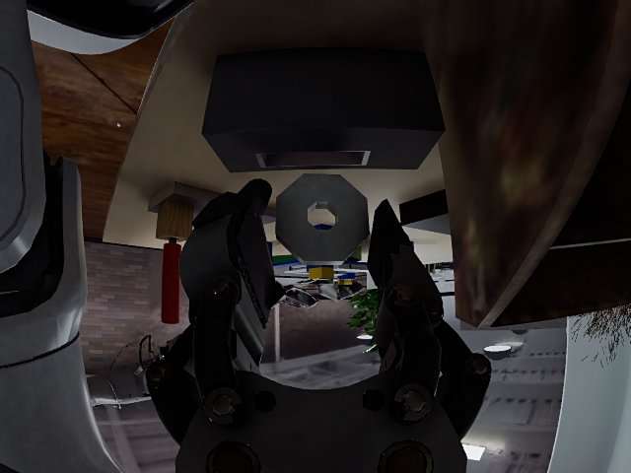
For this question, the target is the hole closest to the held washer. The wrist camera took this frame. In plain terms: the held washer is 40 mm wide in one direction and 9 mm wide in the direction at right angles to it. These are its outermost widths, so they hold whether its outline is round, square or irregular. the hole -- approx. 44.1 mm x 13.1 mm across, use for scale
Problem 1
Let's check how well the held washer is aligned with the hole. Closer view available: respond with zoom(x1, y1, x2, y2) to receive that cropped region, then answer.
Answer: zoom(240, 120, 430, 310)
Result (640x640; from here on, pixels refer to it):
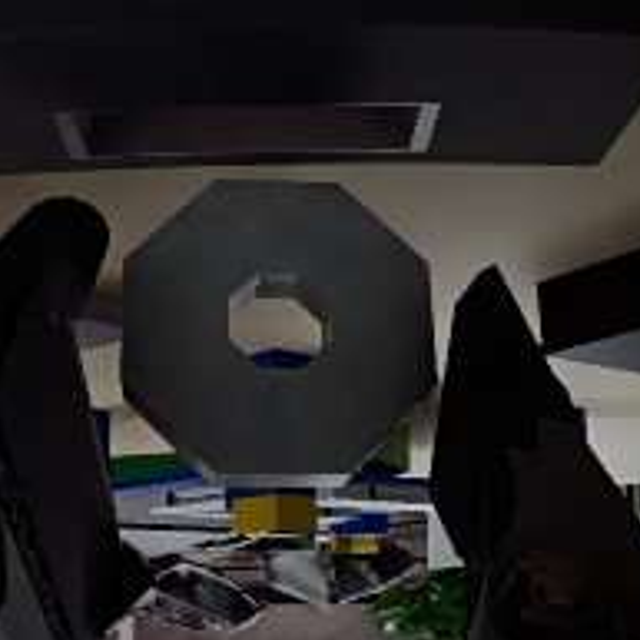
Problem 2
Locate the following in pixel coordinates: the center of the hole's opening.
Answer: (246, 129)
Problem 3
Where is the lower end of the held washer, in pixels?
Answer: (274, 194)
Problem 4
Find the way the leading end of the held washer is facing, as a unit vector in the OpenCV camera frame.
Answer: [-0.01, -0.96, 0.28]
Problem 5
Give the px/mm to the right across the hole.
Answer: 7.7
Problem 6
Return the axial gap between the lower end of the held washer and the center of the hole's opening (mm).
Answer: 5
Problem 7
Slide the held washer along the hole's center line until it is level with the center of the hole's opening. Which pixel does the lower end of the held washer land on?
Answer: (273, 161)
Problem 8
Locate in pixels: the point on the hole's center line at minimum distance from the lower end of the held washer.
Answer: (247, 165)
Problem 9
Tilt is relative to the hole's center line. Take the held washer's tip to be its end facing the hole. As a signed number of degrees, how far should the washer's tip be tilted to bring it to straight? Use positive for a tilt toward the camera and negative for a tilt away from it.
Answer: +5.2°
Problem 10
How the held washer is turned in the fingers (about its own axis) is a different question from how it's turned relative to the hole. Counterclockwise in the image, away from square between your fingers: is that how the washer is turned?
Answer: No
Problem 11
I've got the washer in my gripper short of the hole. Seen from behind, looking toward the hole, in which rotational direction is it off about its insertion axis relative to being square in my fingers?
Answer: Clockwise
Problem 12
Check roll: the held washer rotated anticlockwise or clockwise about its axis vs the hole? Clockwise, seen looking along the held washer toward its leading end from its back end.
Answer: Clockwise
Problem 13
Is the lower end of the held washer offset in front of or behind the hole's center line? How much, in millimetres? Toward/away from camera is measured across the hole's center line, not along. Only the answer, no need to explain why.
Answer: 10 mm behind
